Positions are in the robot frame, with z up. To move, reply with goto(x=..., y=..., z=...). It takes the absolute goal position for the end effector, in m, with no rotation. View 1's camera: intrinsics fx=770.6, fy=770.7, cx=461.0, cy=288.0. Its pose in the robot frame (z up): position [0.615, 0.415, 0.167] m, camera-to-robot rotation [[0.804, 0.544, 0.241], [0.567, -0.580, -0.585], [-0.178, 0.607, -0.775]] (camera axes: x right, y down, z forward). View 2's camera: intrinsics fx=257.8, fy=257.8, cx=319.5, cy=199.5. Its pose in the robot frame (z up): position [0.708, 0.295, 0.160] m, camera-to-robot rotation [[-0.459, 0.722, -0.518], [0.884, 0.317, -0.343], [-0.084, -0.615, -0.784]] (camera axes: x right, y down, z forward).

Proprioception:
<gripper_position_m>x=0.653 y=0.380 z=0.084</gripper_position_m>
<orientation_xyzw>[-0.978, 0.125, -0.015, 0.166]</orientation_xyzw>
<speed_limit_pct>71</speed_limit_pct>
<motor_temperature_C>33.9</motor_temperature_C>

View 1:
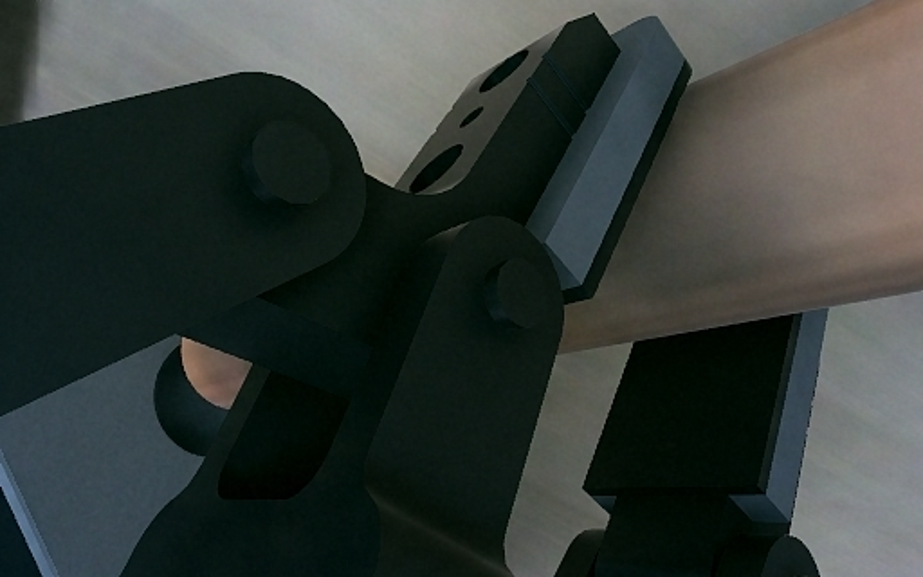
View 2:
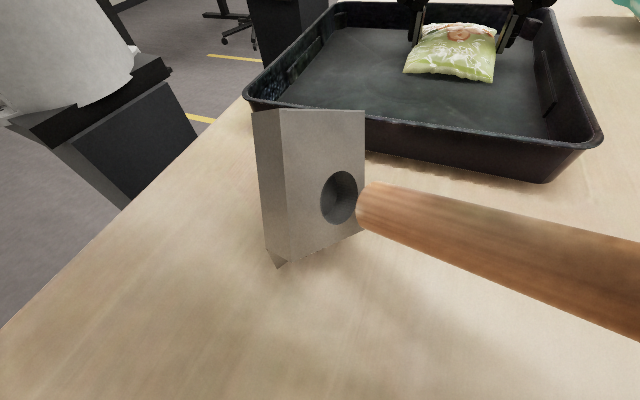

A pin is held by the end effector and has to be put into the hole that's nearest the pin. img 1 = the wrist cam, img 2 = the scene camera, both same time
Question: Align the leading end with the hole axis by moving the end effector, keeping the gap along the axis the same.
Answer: goto(x=0.658, y=0.376, z=0.090)
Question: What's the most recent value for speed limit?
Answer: 71%
